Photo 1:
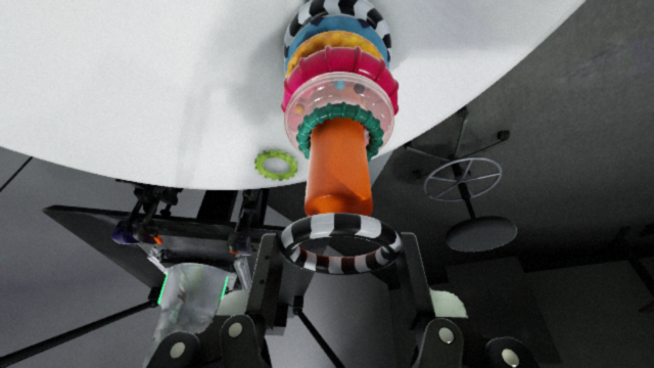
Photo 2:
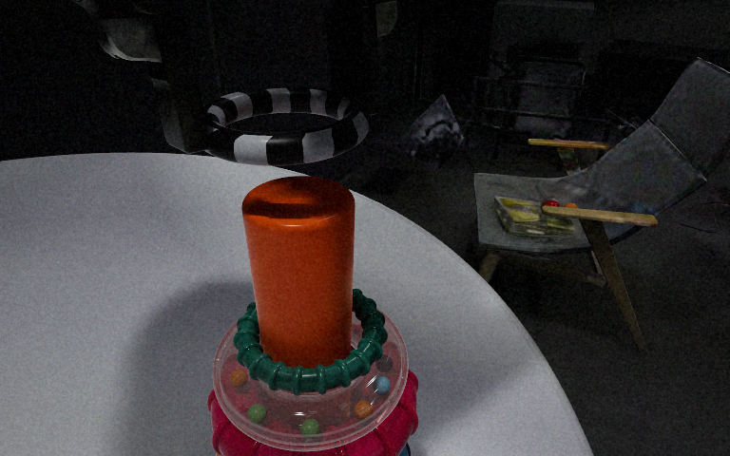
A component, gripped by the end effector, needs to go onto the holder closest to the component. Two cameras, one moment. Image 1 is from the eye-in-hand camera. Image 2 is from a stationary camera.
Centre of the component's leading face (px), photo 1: (338, 238)
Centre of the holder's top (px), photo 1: (338, 214)
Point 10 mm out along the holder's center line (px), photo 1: (338, 229)
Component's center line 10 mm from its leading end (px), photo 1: (338, 257)
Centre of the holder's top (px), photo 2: (298, 195)
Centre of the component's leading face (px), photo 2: (283, 135)
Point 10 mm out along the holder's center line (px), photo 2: (297, 170)
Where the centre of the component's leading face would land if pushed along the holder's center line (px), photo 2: (286, 186)
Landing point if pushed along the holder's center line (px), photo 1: (338, 205)
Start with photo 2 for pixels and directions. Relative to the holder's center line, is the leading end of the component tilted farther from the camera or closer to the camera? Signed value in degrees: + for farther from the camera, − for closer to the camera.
0
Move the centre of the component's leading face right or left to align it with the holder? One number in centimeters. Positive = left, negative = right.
-0.41
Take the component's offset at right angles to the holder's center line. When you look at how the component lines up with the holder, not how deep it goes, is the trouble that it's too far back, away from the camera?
Yes
